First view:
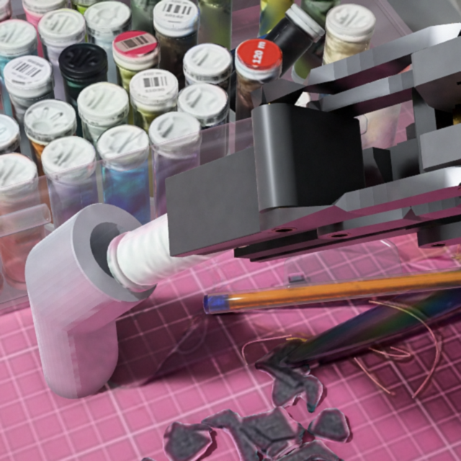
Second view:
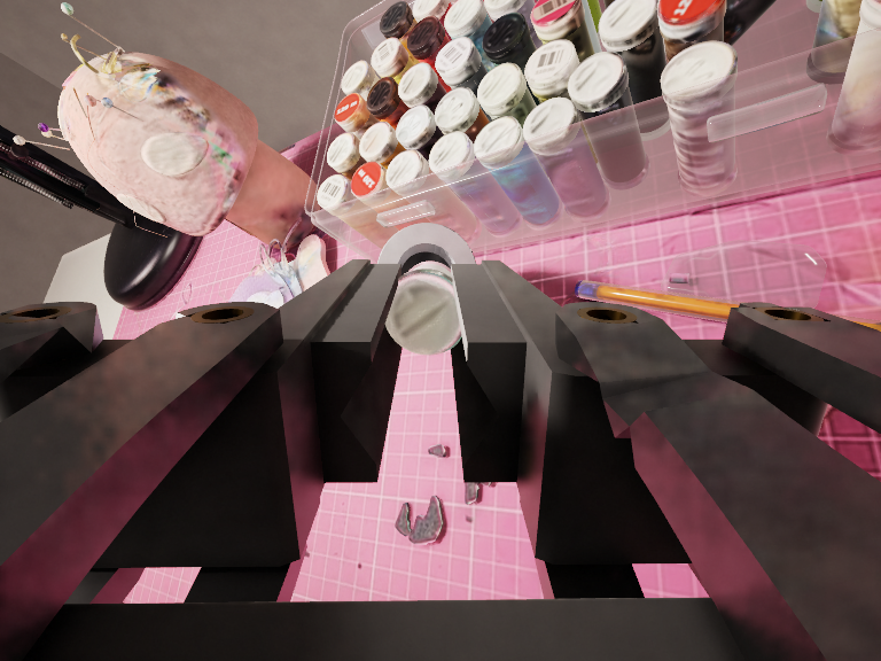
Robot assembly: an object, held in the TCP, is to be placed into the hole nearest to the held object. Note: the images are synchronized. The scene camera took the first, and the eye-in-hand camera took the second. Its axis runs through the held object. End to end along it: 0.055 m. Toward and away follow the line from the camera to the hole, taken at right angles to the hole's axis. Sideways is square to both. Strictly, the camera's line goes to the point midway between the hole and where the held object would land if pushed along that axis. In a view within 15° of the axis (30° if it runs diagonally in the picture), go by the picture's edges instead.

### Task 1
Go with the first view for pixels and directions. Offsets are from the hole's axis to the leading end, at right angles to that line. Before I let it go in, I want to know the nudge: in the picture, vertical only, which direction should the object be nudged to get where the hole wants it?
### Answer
Up

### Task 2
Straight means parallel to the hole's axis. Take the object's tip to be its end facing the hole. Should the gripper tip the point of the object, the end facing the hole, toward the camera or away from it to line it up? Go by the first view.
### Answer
Toward the camera

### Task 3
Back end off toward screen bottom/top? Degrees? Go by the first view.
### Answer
Toward screen bottom, 4°

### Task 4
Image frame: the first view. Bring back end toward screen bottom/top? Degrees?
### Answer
Toward screen top, 4°

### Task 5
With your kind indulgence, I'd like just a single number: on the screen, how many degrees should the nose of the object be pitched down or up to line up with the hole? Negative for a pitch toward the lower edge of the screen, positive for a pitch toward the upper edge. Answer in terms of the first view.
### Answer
-4°
